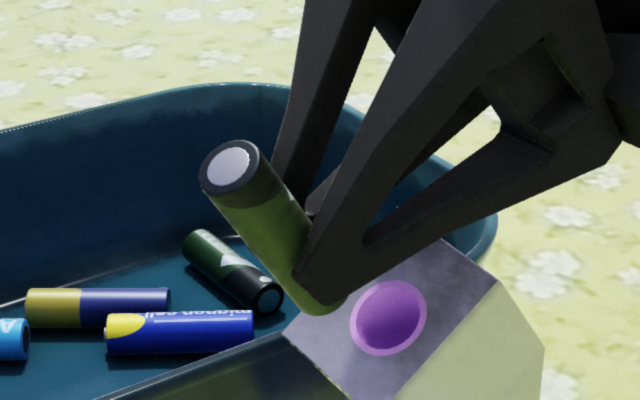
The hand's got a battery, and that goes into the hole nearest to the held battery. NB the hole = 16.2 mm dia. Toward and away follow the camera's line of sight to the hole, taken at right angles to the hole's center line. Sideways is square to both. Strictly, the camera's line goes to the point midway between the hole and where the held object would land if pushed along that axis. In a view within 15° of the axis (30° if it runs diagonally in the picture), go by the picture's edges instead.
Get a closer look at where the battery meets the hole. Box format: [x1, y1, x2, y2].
[250, 130, 510, 390]
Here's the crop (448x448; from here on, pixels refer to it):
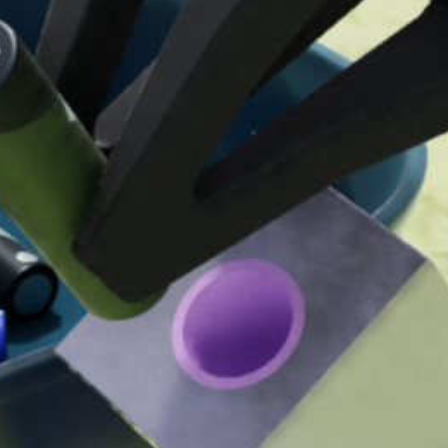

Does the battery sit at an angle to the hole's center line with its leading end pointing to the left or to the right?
left

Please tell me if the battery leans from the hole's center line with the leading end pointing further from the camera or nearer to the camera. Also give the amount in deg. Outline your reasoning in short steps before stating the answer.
If it were straight, the battery would be seen about 37° from end-on
It's seen about 39° from end-on
Its back end leans 39 - 37 = 2° further from the camera, so its leading end points nearer to the camera
Answer: nearer, 2°

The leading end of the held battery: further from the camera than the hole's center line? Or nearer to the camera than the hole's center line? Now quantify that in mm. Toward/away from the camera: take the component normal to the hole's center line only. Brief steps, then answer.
Leading end at [132, 282], hole at [237, 323]
Gap along the axis ≈ 16.0 mm
Pushed straight in, it lands at [179, 333]
Its miss has a component of 31.2 px further from the camera
Scale that way ≈ 6.02 px/mm
Offset = 31.2 / 6.02 = 5.2 mm
Answer: further, 5.2 mm

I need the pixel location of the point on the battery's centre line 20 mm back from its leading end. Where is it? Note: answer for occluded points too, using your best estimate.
[70, 202]

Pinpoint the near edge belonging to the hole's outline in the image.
[271, 360]

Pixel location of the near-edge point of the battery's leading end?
[157, 311]

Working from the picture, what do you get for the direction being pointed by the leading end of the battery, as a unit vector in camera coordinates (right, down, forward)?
[0.39, 0.56, 0.73]

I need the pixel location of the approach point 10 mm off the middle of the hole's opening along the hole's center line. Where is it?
[209, 291]

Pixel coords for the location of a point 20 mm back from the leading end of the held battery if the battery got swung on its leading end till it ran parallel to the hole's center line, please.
[66, 212]
